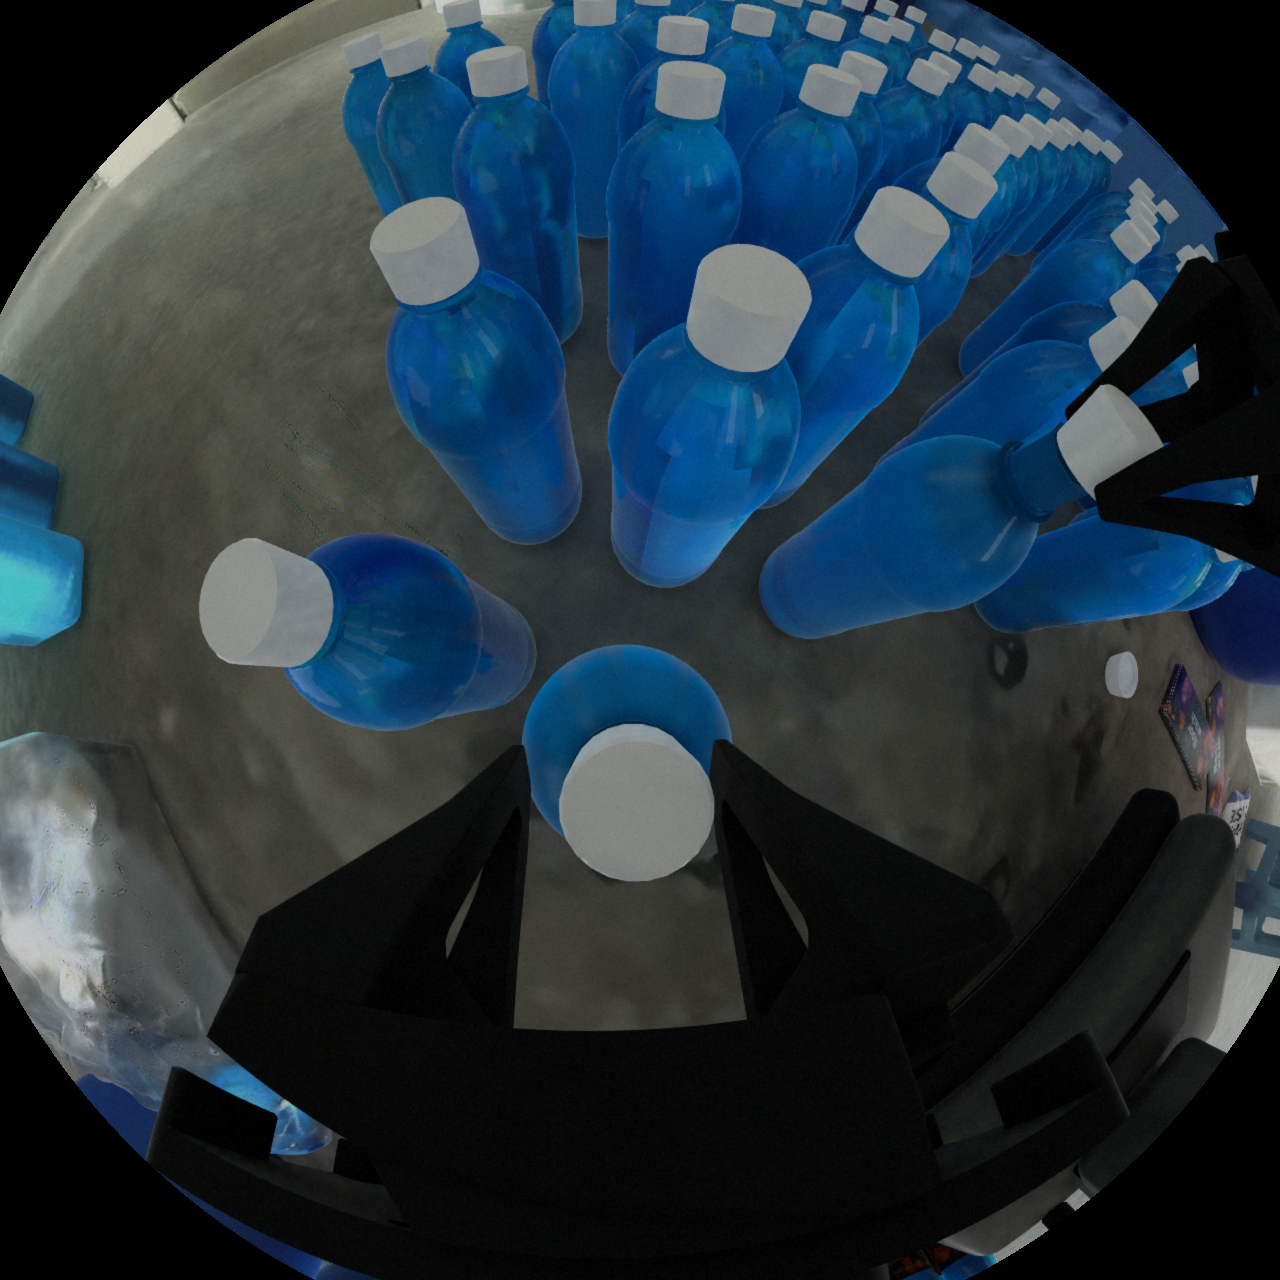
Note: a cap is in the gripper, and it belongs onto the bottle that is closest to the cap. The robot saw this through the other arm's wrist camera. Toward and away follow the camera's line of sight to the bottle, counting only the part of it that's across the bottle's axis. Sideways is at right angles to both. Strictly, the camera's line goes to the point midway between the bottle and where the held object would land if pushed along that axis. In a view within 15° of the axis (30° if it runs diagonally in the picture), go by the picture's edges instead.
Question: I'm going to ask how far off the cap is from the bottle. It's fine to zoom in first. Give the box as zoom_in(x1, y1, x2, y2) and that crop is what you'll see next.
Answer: zoom_in(990, 380, 1190, 580)
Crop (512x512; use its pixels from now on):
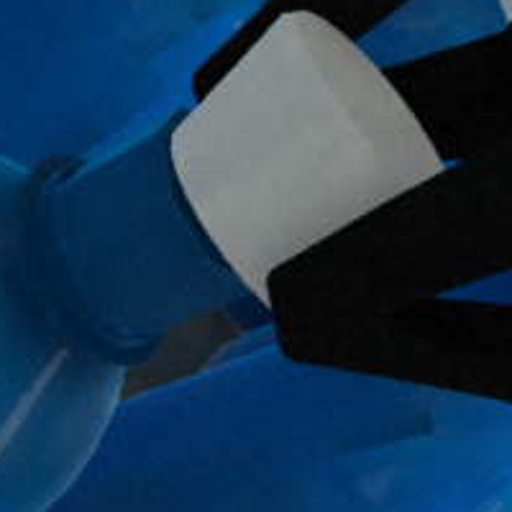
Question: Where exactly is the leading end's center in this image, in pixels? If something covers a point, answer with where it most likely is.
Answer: (256, 225)
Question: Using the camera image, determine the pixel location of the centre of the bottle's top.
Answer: (218, 197)
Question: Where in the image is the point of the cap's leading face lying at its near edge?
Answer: (214, 243)
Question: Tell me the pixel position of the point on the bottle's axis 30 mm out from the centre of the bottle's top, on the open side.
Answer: (386, 111)
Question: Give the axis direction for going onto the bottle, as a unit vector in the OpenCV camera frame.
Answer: [-0.05, 0.08, 1.00]
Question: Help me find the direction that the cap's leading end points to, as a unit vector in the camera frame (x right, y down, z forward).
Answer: [-0.07, 0.34, 0.94]
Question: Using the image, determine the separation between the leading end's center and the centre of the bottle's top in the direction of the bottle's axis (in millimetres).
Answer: 7
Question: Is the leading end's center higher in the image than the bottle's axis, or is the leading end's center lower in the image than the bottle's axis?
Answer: Lower
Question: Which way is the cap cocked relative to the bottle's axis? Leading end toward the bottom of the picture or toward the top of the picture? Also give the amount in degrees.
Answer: 13.6 degrees down
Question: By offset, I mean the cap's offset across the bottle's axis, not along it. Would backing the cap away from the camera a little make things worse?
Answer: No
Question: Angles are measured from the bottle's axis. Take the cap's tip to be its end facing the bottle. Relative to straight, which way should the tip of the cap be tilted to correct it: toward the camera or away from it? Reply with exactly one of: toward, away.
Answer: away
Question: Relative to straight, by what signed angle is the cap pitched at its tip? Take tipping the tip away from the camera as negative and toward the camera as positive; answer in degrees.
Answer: +7.6°
